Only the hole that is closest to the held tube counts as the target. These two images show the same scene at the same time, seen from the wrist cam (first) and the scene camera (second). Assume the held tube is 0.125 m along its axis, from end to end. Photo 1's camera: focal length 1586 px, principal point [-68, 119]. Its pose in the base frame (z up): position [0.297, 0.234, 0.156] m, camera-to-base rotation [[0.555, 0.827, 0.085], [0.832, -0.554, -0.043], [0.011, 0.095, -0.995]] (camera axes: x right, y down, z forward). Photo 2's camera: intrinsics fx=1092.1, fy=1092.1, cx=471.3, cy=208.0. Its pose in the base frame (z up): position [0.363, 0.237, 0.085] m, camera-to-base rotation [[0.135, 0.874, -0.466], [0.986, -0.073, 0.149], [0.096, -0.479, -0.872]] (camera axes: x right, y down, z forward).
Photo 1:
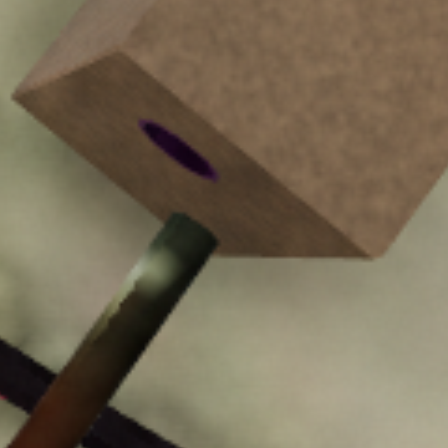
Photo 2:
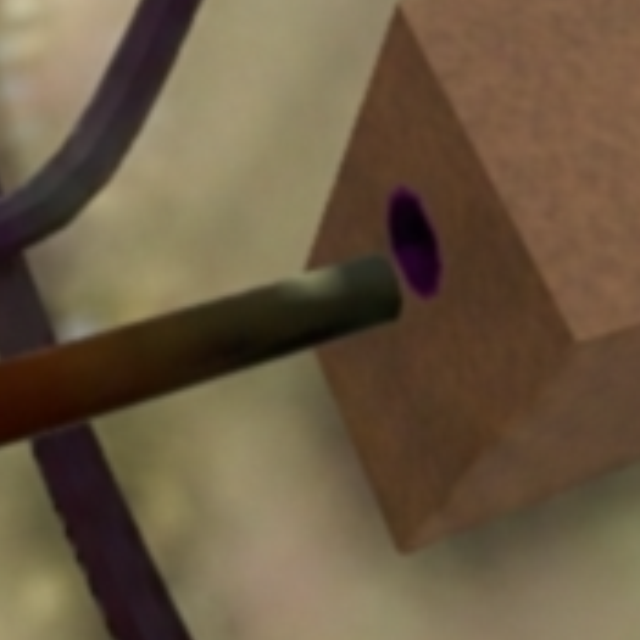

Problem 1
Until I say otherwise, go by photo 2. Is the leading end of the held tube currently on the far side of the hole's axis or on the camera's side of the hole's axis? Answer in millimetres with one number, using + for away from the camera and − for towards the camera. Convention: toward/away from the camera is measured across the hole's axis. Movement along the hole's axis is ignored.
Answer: -5.8
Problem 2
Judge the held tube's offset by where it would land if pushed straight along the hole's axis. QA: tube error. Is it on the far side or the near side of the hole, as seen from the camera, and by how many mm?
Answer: Near side, 5.8 mm
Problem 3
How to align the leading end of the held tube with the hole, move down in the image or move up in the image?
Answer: up
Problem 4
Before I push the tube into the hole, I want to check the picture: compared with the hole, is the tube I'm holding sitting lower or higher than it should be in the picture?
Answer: lower
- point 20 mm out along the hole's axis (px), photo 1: [49, 319]
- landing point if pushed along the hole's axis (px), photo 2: [453, 269]
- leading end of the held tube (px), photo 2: [387, 287]
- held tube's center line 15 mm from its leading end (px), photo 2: [181, 342]
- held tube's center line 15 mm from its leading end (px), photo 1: [98, 358]
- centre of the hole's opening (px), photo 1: [177, 150]
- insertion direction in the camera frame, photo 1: [0.61, -0.77, 0.16]
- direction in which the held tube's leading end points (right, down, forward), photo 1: [0.62, -0.77, 0.16]
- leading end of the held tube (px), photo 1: [197, 227]
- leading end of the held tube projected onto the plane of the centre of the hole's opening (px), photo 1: [232, 181]
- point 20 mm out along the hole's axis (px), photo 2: [160, 307]
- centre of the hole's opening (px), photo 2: [413, 243]
